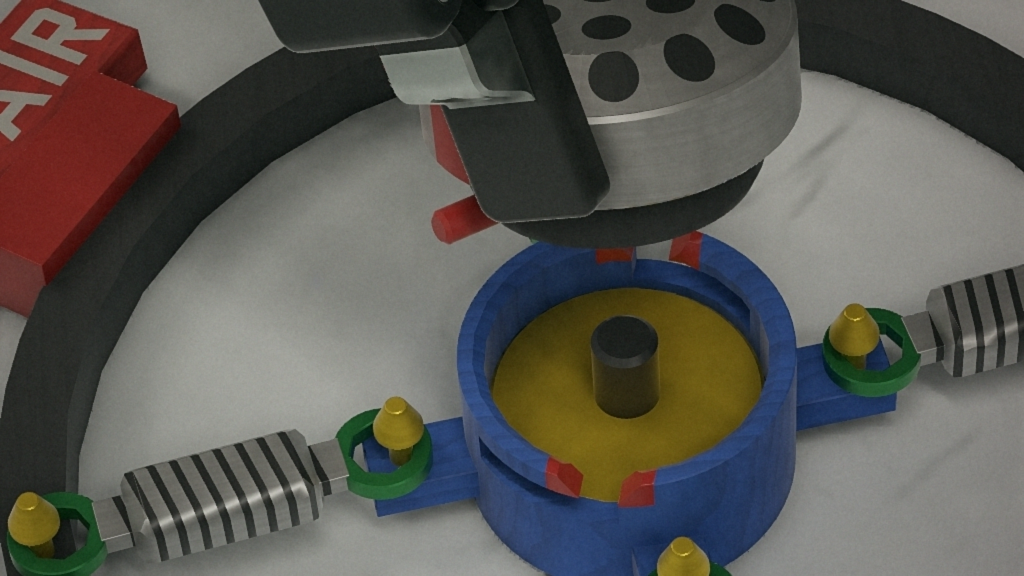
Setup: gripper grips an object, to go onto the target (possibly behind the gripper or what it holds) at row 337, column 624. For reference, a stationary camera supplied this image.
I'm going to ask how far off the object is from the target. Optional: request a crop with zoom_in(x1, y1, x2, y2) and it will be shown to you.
zoom_in(360, 0, 840, 480)
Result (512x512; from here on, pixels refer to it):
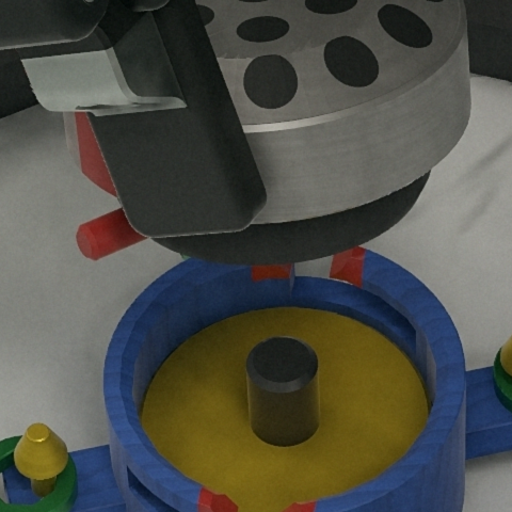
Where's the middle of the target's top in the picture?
[282, 359]
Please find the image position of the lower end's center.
[274, 186]
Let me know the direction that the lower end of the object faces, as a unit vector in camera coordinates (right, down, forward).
[0.09, 0.84, 0.54]
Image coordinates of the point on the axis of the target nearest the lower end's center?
[273, 186]
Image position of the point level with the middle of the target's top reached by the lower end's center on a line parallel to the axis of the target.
[283, 359]
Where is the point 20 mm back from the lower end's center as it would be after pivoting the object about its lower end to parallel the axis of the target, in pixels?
[269, 101]
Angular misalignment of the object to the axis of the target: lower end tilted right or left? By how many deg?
2 degrees right
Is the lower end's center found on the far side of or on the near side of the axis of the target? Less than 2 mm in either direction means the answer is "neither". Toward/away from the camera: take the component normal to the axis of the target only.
neither
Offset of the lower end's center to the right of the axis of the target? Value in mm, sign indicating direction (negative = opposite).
0.1
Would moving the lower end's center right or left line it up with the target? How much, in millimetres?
0.1 mm left
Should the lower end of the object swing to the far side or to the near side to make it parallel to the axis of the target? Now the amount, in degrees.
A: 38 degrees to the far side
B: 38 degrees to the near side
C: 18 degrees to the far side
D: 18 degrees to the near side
C
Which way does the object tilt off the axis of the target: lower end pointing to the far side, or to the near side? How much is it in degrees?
18 degrees to the near side
